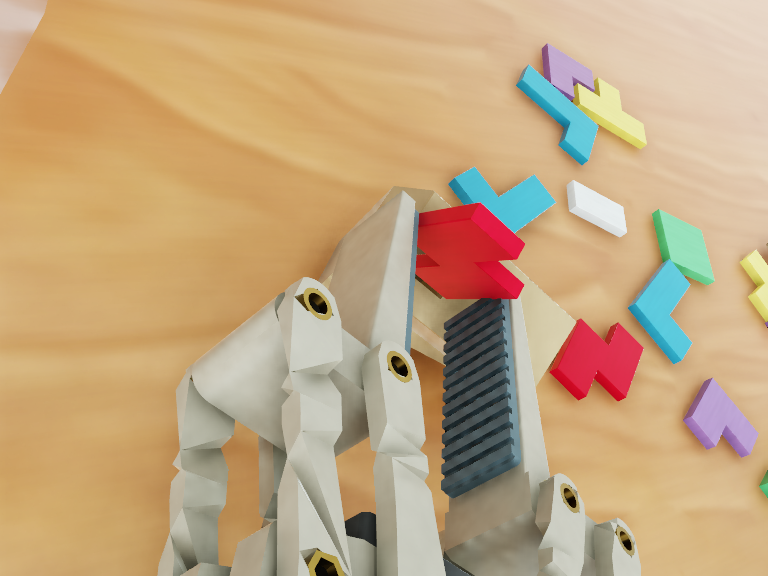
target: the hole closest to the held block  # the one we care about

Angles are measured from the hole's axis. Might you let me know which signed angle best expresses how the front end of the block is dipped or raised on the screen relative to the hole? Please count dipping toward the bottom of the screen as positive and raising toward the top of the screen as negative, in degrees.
+11°
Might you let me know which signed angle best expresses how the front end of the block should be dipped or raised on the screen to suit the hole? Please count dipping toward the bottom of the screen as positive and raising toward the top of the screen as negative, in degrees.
-11°
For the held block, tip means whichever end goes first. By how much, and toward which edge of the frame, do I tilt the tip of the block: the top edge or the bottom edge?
11° toward the top edge
